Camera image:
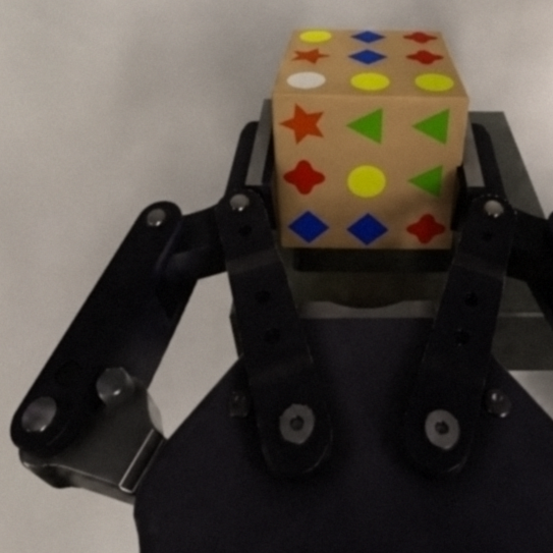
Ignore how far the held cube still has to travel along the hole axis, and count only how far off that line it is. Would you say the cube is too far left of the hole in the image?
Yes
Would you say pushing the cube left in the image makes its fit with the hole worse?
Yes
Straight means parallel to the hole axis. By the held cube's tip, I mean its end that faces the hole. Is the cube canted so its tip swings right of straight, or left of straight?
Right
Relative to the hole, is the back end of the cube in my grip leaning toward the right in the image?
No
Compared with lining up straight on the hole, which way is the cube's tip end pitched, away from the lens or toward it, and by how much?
Toward the lens, 9°
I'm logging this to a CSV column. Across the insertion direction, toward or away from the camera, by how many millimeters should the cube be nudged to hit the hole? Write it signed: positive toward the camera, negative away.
-3
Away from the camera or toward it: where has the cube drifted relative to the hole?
Toward it
